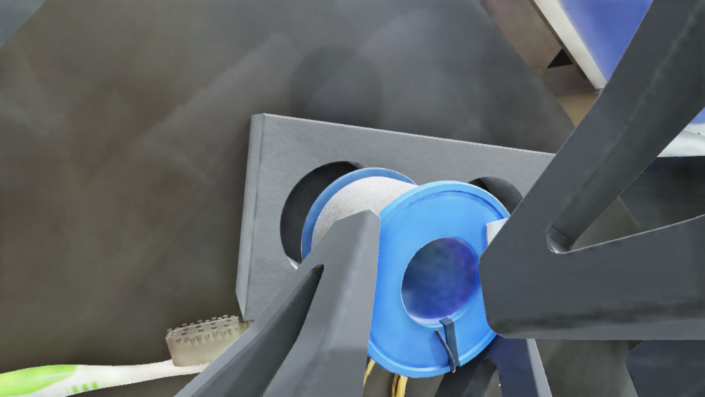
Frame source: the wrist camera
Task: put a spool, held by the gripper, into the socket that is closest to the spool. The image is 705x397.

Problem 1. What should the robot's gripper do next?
Swing the spool's back end 2° left, pivoting on its leading end. Move the spool 4 mm right and 4 mm down in the image. Then slide it straight in.
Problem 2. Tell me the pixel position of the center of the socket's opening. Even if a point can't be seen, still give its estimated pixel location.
x=342, y=224
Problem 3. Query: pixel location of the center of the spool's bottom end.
x=370, y=239
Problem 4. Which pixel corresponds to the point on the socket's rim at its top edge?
x=342, y=161
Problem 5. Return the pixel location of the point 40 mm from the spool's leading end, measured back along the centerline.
x=439, y=280
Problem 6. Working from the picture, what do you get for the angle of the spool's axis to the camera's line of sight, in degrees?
30°
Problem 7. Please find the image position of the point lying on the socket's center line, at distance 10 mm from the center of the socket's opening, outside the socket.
x=351, y=230
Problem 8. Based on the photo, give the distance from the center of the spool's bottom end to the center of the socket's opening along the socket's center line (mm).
37 mm
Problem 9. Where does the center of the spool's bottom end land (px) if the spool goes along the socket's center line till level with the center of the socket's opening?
x=334, y=216
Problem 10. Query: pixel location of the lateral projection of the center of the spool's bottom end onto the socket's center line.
x=380, y=248
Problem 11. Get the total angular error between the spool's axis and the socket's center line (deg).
2°
